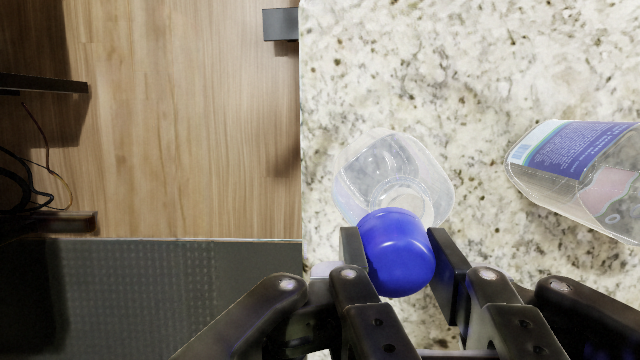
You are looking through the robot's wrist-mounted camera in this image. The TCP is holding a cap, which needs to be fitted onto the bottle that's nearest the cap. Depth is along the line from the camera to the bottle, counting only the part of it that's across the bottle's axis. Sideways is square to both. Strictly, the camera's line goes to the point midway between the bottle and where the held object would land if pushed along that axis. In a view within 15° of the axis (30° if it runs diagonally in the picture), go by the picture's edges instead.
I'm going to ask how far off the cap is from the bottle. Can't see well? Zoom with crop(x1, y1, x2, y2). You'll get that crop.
crop(300, 110, 480, 290)
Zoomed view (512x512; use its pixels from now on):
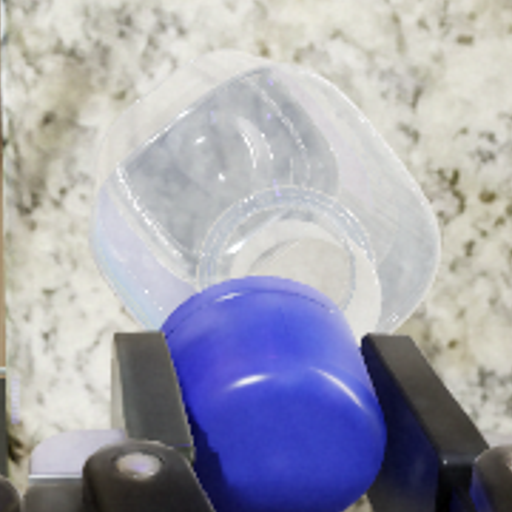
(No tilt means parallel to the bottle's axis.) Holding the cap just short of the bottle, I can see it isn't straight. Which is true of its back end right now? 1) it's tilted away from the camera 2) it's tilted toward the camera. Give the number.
1
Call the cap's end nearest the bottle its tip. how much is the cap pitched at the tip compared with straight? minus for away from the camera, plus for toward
+19°
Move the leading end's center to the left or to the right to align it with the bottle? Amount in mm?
right, 11.6 mm
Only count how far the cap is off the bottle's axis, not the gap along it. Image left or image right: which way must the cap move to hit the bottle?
Image right
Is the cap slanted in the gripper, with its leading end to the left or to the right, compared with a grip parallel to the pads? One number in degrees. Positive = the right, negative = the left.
0
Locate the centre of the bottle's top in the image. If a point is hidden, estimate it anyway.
[304, 301]
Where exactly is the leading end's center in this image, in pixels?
[251, 361]
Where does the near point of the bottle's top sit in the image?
[270, 234]
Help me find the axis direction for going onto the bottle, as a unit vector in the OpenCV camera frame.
[0.05, -0.16, 0.99]
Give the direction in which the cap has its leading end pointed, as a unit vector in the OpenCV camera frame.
[-0.01, -0.48, 0.87]
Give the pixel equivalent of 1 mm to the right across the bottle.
6.1
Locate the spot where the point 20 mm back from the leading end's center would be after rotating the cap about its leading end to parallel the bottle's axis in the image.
[269, 406]
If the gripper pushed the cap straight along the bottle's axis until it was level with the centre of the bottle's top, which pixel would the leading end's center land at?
[236, 322]
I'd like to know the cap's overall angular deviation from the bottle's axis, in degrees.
20 deg
